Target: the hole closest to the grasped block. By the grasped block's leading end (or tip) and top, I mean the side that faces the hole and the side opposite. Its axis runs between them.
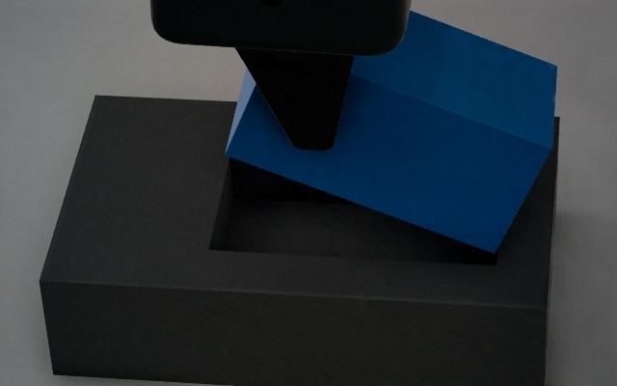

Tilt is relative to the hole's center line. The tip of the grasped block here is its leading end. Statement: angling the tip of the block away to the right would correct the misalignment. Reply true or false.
true
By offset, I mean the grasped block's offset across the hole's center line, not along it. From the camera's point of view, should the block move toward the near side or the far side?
Toward the far side.
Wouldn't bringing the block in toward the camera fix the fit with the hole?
No
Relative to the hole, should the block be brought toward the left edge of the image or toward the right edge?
It should be brought toward the left edge.
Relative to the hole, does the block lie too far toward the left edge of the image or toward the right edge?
It lies too far toward the right edge.
